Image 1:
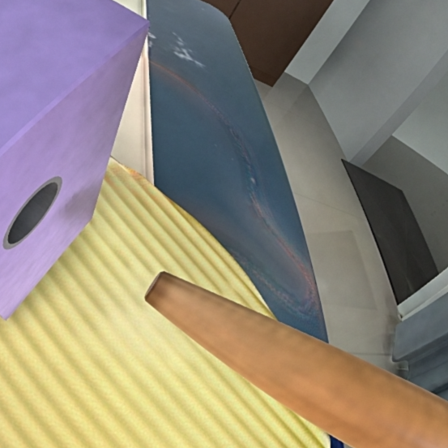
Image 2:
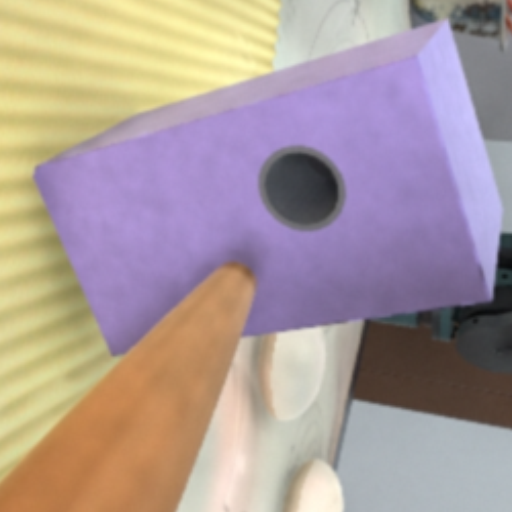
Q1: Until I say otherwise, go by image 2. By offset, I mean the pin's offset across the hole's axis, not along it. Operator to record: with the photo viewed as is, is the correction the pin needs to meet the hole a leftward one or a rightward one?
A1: Rightward
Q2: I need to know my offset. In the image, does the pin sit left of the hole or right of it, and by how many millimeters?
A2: Left of it, 3 mm
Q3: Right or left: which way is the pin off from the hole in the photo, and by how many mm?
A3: Left, 3 mm
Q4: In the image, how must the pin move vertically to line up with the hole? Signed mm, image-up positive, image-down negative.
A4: +6 mm
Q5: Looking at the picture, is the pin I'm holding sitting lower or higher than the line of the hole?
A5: lower
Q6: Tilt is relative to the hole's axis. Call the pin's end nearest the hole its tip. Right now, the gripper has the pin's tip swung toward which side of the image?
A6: Left
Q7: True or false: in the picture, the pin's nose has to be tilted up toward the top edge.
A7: False
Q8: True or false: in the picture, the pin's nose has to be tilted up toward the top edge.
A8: False
